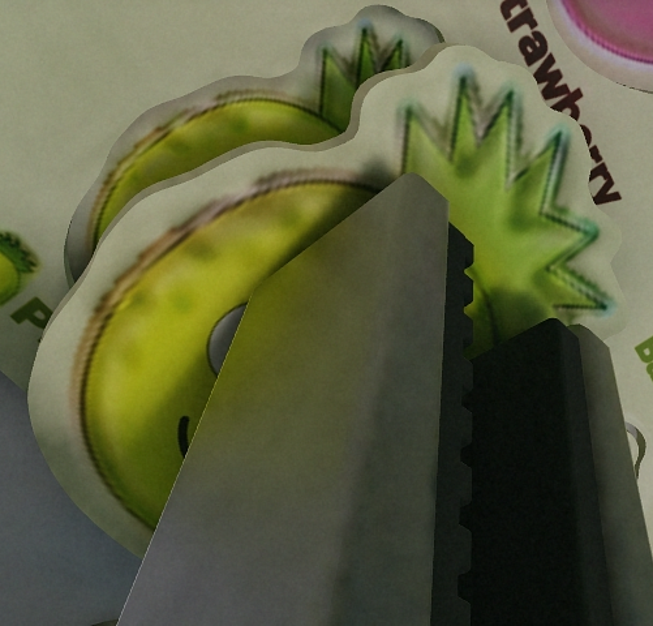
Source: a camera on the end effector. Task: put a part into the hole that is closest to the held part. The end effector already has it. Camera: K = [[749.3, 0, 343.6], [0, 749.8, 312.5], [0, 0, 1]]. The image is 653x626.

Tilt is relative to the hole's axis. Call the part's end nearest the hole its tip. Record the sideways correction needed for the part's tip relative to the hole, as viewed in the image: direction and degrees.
Right, 5°

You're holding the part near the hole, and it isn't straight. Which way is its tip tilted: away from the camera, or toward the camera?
away

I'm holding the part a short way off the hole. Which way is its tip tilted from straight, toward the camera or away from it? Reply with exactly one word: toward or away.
away

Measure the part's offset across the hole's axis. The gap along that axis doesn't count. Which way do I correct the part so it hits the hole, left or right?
left
